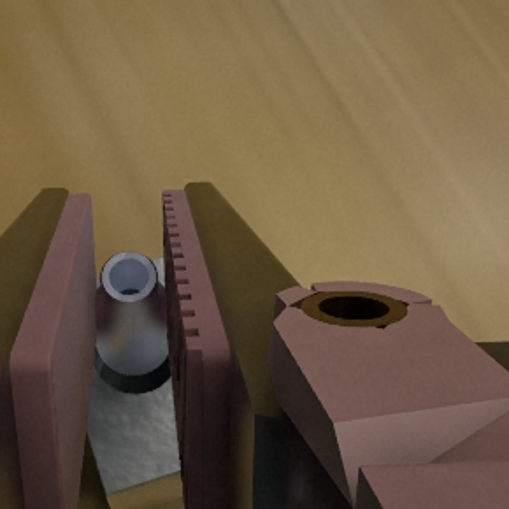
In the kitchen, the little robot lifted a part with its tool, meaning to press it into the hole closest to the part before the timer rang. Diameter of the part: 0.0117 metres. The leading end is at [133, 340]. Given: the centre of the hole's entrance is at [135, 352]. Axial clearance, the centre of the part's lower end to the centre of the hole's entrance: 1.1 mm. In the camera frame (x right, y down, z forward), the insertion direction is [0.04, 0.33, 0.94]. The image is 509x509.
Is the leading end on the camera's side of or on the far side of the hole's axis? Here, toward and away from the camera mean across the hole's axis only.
far side
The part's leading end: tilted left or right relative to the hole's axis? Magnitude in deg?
0 degrees
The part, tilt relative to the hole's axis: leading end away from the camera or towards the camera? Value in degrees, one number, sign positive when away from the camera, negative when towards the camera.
2
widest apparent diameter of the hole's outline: 87 px
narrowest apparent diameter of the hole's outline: 81 px
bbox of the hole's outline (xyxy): [92, 312, 179, 394]
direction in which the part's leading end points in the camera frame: [0.04, 0.30, 0.95]
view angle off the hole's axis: 20 degrees
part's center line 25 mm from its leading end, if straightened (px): [128, 271]
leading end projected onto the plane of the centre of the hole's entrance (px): [133, 342]
